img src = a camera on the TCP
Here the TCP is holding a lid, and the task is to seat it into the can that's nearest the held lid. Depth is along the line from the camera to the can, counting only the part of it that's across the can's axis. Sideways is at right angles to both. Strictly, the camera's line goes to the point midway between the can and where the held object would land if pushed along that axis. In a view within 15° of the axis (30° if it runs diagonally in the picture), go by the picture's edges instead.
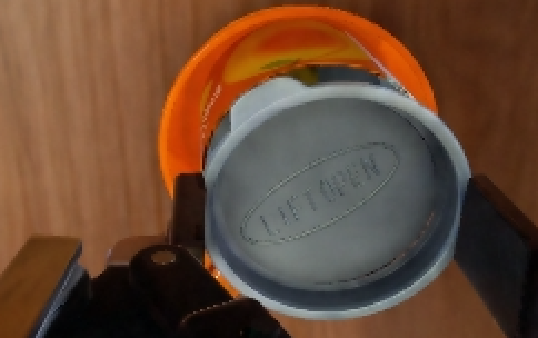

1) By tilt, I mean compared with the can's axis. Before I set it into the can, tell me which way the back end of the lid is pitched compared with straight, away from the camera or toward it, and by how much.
Away from the camera by 4.1°
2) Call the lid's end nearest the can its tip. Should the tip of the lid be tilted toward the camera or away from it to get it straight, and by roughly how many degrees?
Away from the camera, 4.1°
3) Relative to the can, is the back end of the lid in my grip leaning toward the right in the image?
No
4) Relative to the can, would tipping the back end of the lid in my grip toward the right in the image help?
Yes
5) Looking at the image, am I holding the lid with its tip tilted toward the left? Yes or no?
No
